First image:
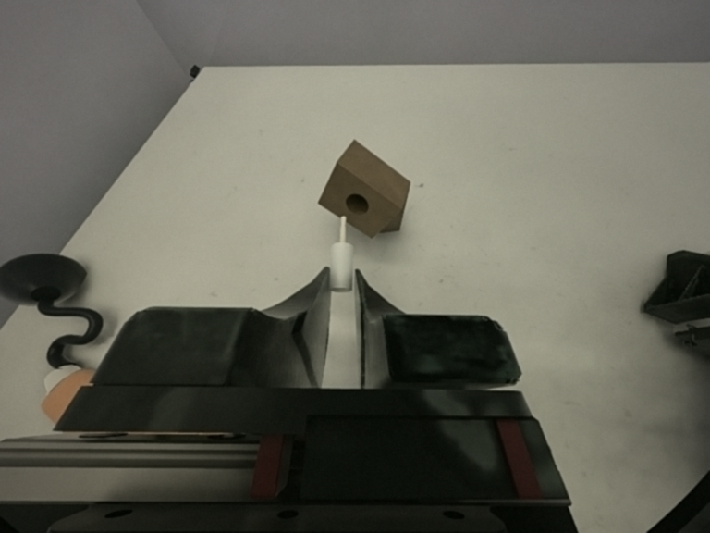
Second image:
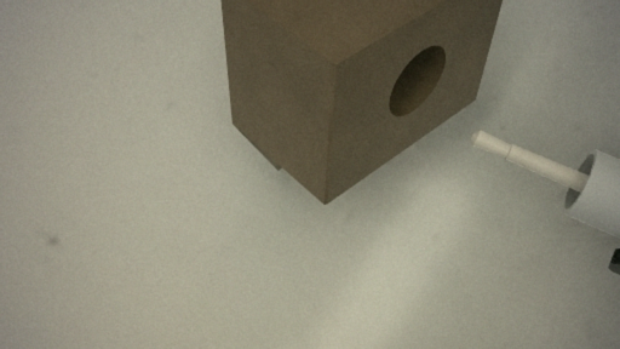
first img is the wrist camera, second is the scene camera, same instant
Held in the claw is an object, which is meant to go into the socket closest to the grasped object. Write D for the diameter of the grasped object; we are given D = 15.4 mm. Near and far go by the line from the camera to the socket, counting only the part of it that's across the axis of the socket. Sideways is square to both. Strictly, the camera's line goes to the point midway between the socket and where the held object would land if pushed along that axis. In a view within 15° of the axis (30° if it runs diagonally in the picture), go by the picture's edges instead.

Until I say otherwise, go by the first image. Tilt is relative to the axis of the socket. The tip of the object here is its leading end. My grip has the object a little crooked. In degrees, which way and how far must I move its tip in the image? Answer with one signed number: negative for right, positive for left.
-23°
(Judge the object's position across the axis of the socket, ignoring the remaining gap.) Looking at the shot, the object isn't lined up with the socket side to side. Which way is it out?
Left
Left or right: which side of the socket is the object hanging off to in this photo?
left
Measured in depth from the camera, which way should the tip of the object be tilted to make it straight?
Away from the camera
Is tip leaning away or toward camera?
toward
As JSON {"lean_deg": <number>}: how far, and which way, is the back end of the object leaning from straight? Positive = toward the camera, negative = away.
{"lean_deg": -11}
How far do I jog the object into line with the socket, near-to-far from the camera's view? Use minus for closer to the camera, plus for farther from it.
+1.3 mm
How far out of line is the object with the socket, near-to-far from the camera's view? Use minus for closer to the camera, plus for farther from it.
-1.3 mm
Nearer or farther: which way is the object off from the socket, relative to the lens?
Nearer
